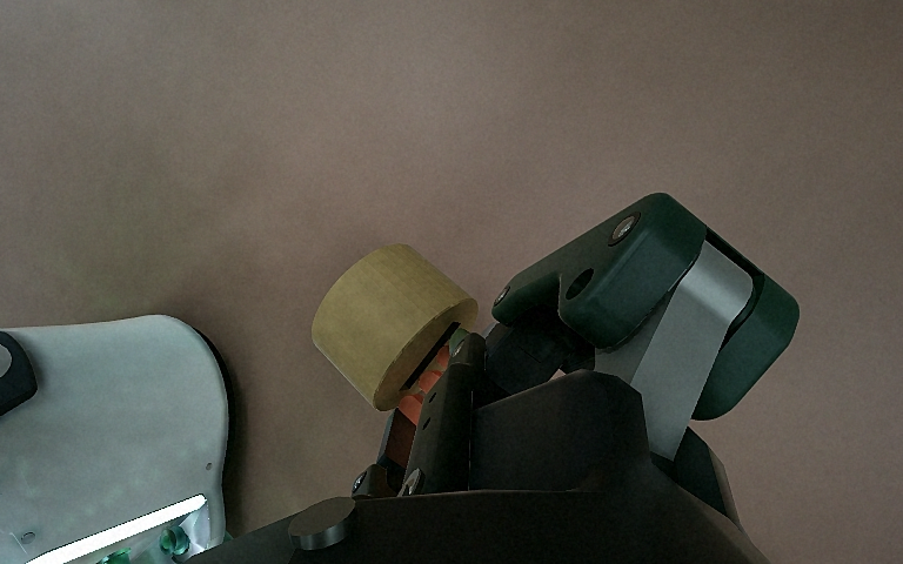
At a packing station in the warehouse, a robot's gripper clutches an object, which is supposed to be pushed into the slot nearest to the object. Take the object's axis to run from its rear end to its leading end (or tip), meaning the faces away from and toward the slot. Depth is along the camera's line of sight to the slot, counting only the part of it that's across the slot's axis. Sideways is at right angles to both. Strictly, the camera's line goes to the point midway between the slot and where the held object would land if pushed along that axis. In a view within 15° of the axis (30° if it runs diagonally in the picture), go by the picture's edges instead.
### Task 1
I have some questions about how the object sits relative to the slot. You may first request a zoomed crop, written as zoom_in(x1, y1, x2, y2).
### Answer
zoom_in(320, 280, 500, 460)
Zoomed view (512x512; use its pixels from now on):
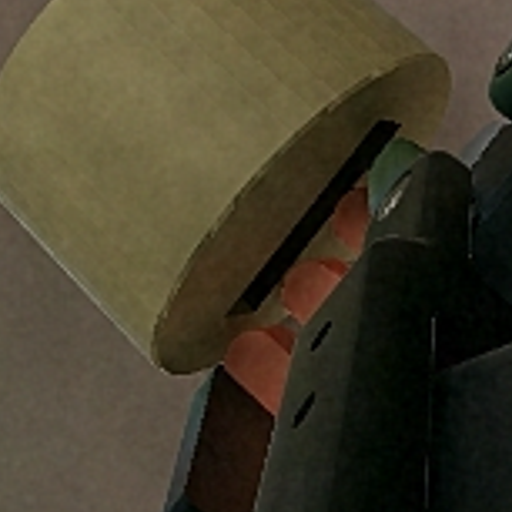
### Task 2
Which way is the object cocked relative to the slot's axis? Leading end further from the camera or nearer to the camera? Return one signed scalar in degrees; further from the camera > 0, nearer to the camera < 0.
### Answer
0
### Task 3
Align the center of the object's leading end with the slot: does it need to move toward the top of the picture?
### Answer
Yes
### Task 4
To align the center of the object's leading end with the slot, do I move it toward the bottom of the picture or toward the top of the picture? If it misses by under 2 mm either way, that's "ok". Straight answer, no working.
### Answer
Up
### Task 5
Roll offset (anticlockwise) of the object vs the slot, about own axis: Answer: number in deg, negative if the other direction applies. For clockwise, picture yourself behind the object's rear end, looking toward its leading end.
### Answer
-1
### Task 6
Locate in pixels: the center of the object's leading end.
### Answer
(296, 268)
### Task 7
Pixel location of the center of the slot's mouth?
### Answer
(314, 219)
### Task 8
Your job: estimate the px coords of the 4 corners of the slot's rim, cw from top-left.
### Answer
(379, 118), (402, 124), (254, 312), (223, 317)
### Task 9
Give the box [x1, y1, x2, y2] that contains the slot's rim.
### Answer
[223, 118, 402, 317]
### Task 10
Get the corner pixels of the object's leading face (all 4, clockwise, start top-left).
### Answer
(354, 179), (374, 181), (241, 352), (215, 358)
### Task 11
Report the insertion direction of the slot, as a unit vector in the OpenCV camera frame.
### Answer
[-0.72, -0.60, 0.36]
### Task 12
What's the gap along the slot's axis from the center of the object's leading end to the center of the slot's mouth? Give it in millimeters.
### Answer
3 mm
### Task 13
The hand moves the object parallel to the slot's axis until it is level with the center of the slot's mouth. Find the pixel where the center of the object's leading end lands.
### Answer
(282, 254)
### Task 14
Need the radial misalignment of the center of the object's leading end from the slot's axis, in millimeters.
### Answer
6
